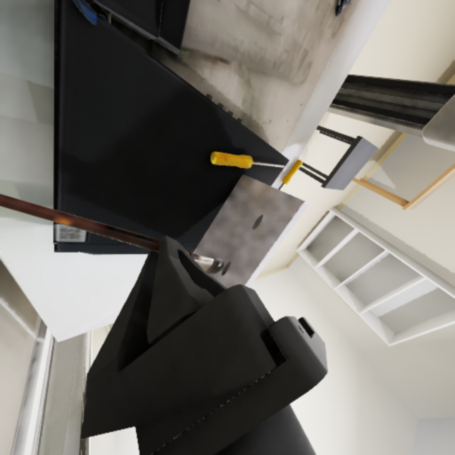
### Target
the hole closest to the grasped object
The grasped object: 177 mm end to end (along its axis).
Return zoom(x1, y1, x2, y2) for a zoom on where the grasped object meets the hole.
zoom(160, 210, 260, 310)
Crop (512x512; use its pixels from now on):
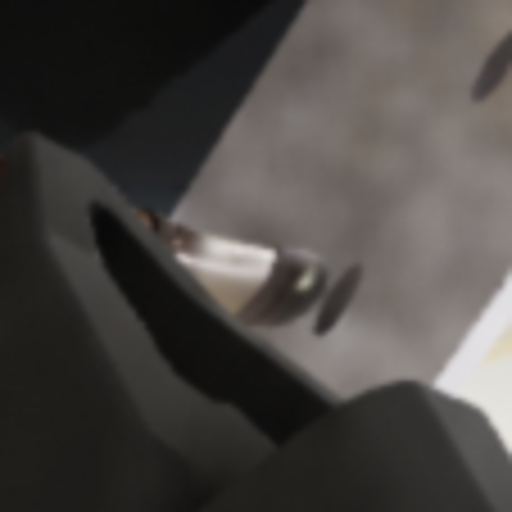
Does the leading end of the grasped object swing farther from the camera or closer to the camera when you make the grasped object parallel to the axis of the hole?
Closer
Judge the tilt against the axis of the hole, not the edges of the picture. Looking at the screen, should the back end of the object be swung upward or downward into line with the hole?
downward
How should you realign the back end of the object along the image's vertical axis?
Tilt it down
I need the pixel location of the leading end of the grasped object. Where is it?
[317, 301]
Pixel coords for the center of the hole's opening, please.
[337, 300]
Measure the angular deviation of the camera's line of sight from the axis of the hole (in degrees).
37°
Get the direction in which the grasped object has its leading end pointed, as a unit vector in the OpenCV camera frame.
[0.43, 0.37, 0.82]
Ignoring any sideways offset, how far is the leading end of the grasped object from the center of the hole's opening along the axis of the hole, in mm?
10.8 mm
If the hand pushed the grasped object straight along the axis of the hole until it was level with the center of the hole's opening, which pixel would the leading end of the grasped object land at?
[343, 303]
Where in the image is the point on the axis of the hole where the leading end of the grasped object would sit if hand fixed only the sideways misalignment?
[311, 298]
